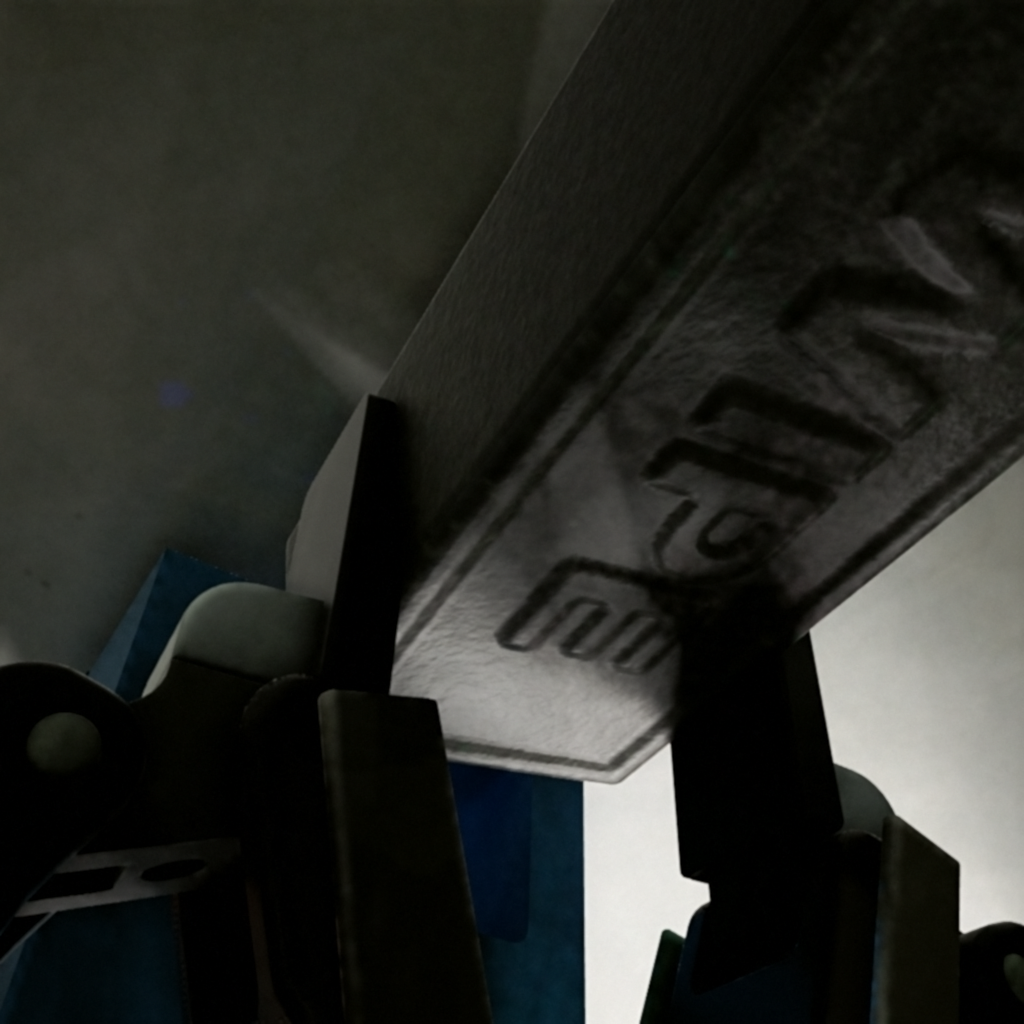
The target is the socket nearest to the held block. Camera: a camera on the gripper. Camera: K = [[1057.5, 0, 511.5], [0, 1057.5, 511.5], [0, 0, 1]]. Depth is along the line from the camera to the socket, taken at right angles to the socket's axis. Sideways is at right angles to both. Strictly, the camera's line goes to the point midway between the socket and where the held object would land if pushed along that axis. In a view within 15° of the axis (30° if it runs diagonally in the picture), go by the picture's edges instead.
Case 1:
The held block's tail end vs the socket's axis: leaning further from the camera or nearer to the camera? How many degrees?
Nearer, 1°

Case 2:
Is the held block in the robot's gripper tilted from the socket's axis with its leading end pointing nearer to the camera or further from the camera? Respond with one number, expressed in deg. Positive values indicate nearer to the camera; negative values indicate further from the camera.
-1

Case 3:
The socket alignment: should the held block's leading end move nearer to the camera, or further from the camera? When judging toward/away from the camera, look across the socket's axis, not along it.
Nearer

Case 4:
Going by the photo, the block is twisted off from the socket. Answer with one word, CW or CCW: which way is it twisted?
CCW

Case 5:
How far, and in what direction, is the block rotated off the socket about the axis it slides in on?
10 degrees counterclockwise

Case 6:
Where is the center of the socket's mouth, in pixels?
[380, 784]

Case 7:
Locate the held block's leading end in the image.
[452, 667]

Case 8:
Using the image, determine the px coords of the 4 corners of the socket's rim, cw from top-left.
[236, 627], [533, 740], [527, 947], [176, 842]

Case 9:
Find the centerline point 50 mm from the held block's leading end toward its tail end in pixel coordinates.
[659, 431]

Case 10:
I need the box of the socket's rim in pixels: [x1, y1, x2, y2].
[176, 627, 533, 947]

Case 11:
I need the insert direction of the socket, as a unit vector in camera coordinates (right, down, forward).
[-0.54, 0.57, 0.62]

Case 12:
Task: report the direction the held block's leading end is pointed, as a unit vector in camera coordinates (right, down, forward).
[-0.49, 0.61, 0.63]

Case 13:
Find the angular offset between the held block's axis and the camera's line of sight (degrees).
43°

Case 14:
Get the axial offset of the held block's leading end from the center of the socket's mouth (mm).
18.6 mm

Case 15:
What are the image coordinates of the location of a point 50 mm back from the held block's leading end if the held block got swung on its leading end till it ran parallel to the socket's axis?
[681, 449]

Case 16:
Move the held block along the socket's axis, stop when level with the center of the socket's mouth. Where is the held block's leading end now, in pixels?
[389, 726]
